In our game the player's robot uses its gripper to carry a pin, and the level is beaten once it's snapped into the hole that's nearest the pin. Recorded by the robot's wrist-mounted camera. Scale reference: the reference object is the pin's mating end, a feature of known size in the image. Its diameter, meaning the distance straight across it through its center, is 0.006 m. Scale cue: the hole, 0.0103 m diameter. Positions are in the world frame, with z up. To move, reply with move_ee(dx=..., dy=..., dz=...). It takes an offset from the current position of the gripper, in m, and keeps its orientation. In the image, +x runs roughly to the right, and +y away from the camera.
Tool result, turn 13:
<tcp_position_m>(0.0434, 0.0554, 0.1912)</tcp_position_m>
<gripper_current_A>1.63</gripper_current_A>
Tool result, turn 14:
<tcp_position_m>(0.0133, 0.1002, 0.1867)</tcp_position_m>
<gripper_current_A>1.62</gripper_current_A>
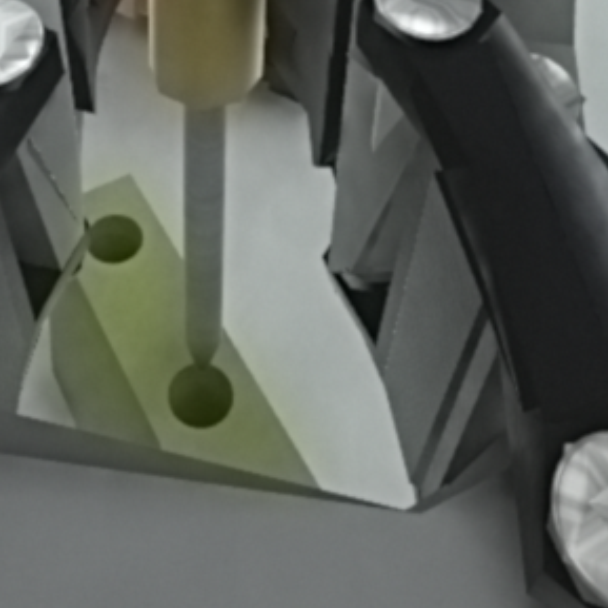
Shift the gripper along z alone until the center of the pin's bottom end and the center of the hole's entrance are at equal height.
move_ee(dx=0.0000, dy=0.0000, dz=-0.0015)
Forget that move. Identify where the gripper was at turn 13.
(0.0434, 0.0554, 0.1912)
